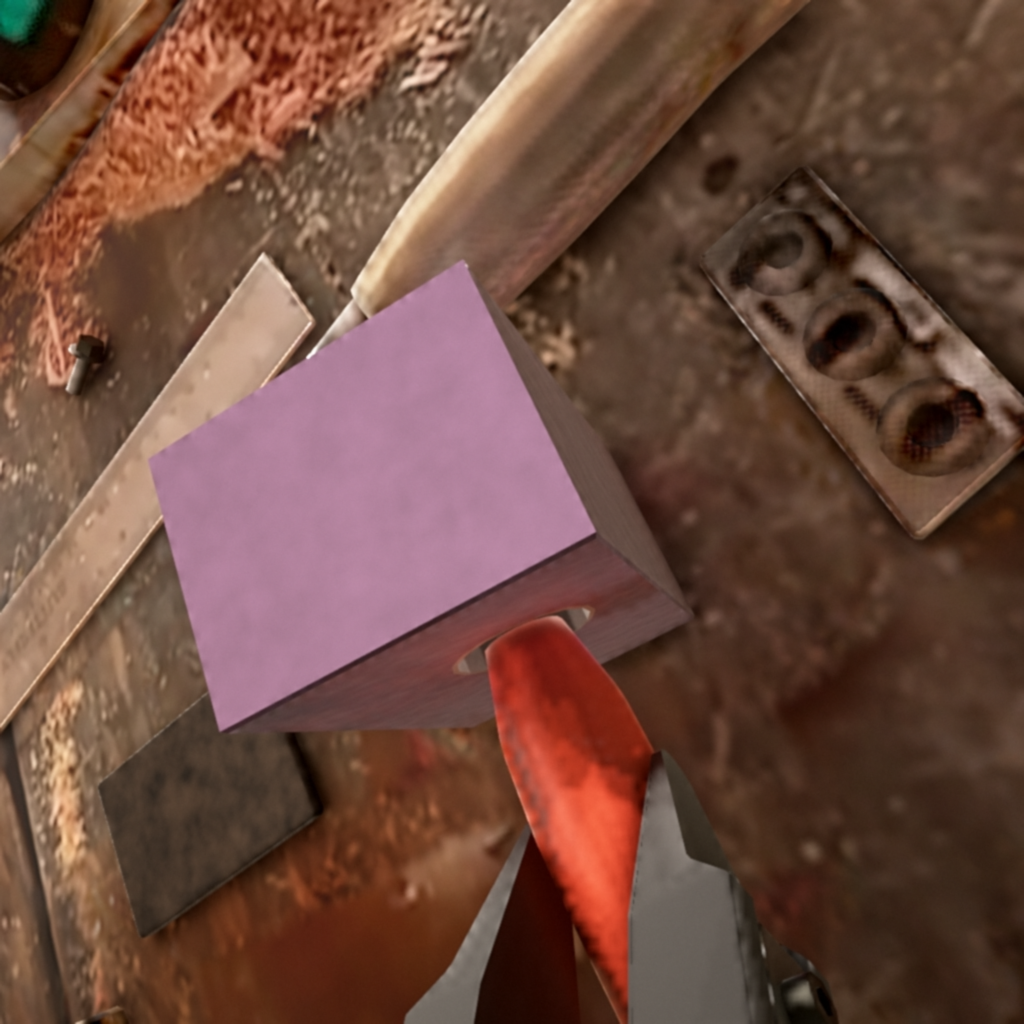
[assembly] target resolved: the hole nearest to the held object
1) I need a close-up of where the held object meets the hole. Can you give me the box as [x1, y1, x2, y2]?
[240, 430, 750, 940]
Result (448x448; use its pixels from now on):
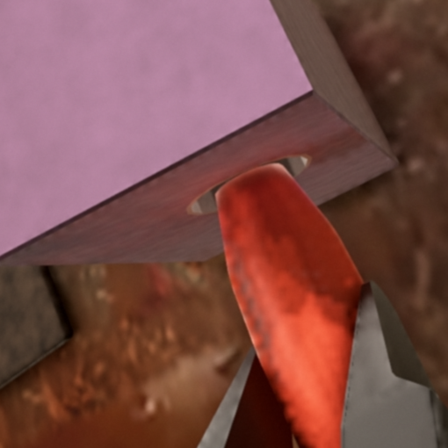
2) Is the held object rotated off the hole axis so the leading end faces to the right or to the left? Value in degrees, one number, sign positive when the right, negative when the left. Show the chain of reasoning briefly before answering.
Leading end at x=249, y=182
30 mm back along its center line: x=320, y=338
If it were straight, that would be at x=317, y=340
The difference has a component of 3.7 px to the right
At about 5.86 px/mm, that's 3.7 / 5.86 = 0.6 mm
Its tail end leans asin(0.6 / 30) = 1° that way, so its leading end points to the left
Answer: -1
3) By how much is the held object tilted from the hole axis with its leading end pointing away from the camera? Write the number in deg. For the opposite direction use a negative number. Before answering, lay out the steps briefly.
If it were straight, the held object would be seen about 77° from end-on
It's seen about 74° from end-on
Its tail end leans 77 - 74 = 3° nearer to the camera, so its leading end points further from the camera
Answer: 3
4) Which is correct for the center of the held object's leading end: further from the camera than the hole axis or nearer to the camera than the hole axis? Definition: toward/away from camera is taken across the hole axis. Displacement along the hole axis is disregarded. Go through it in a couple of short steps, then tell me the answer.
Leading end at x=249, y=182, hole at x=249, y=185
Gap along the axis ≈ 0.5 mm
Pushed straight in, it lands at x=248, y=179
Its miss has a component of 6.1 px nearer to the camera
Scale that way ≈ 1.17 px/mm
Offset = 6.1 / 1.17 = 5.2 mm
Answer: Nearer
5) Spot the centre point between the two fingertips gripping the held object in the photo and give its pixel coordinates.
x=317, y=310
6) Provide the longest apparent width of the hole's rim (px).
125 px
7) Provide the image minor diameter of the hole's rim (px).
28 px
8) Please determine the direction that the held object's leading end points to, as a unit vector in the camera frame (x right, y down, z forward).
[-0.40, -0.82, 0.41]
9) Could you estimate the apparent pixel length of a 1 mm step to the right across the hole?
5.2
